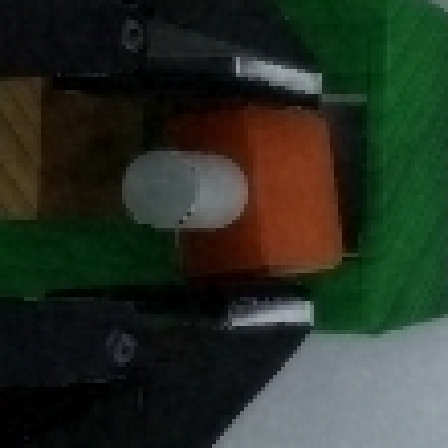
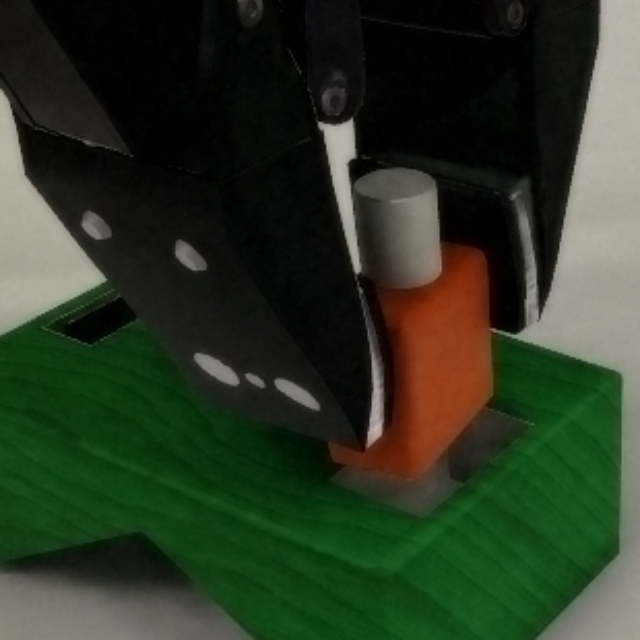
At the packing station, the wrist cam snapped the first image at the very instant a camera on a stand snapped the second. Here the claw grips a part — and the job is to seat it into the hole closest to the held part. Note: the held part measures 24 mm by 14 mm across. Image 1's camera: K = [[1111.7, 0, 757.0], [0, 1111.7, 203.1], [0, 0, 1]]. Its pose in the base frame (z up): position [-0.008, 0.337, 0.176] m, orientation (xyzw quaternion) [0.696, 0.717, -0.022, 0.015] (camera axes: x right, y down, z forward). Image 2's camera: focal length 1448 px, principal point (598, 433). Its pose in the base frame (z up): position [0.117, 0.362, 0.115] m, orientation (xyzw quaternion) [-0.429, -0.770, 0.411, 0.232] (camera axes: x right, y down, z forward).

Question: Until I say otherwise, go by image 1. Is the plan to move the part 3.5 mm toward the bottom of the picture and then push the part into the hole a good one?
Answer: No. That move goes the wrong way. Twist the part 10° clockwise, as seen from its rear end. Shift the part 3.5 mm toward the top of the picture. Then guide it straight in.
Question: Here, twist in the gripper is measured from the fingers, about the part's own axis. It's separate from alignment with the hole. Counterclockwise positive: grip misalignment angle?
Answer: +10°
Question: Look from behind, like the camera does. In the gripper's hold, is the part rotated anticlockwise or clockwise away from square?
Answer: It's rotated anticlockwise by 10 degrees.
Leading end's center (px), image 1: (297, 195)
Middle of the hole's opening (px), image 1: (311, 173)
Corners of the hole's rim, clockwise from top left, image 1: (263, 89), (365, 91), (360, 259), (258, 255)
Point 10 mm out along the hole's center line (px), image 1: (281, 171)
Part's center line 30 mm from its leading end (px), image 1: (187, 190)
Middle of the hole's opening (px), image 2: (433, 446)
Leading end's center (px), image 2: (414, 433)
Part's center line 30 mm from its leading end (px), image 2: (398, 229)
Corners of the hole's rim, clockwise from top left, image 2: (323, 475), (443, 386), (537, 419), (423, 515)
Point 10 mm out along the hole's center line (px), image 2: (429, 384)
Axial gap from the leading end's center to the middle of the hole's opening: 4.1 mm
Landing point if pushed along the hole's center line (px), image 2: (416, 458)
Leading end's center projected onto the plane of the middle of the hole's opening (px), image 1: (309, 195)
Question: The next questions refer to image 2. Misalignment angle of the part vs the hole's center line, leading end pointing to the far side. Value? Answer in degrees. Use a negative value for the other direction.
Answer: 0
